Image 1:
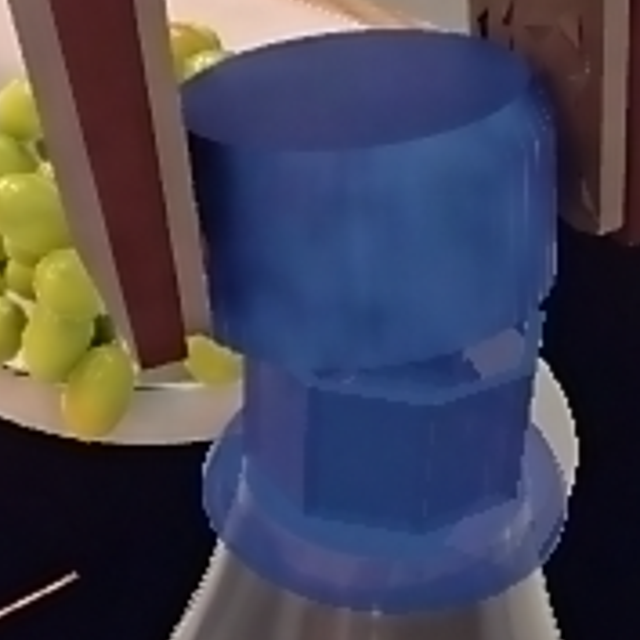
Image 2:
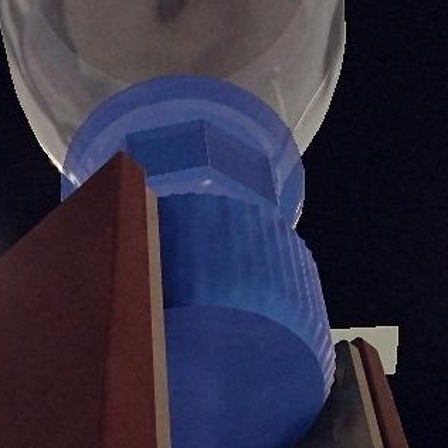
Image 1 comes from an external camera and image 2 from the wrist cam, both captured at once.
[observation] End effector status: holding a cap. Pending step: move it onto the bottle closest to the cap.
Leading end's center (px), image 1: [366, 274]
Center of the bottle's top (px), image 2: [187, 258]
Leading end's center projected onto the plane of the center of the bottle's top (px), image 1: [364, 313]
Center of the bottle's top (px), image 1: [397, 320]
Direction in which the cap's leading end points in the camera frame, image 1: [0.09, 0.86, 0.50]
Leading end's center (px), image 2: [189, 296]
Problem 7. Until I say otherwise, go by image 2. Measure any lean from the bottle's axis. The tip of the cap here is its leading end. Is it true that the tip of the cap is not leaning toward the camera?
No
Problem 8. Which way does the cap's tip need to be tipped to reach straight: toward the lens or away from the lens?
Away from the lens, by 8°.
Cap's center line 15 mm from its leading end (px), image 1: [350, 96]
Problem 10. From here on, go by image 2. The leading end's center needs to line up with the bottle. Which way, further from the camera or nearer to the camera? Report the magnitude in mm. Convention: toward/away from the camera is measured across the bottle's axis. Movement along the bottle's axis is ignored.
Nearer, 2.9 mm
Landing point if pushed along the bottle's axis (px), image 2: [188, 279]
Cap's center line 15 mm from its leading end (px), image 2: [196, 392]
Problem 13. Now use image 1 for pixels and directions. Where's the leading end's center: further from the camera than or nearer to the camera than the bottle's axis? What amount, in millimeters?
Further, 0.9 mm
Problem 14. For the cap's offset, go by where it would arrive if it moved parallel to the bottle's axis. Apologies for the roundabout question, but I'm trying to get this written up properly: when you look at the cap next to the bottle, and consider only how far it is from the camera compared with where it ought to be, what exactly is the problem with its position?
It's too far from the camera
